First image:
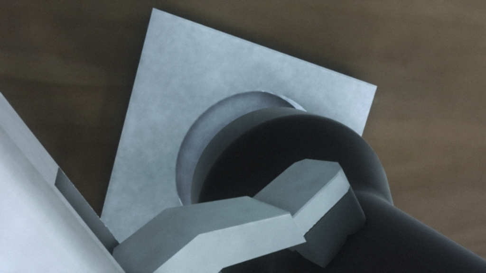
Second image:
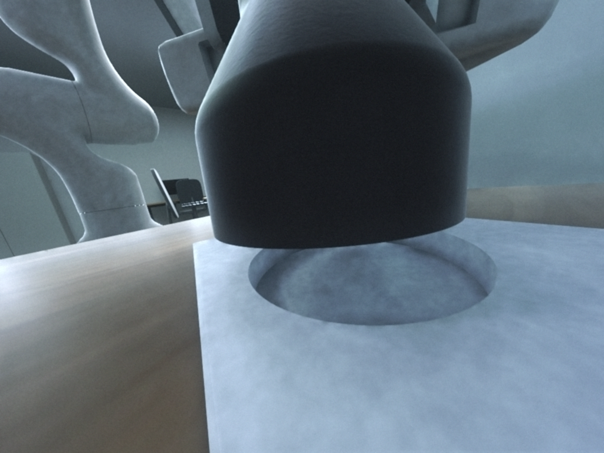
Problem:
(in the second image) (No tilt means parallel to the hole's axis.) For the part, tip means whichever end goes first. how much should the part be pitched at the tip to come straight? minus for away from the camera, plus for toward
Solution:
-3.7°

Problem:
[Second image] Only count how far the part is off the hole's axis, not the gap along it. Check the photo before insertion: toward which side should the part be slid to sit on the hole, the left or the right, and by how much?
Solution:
The right, 8.2 mm
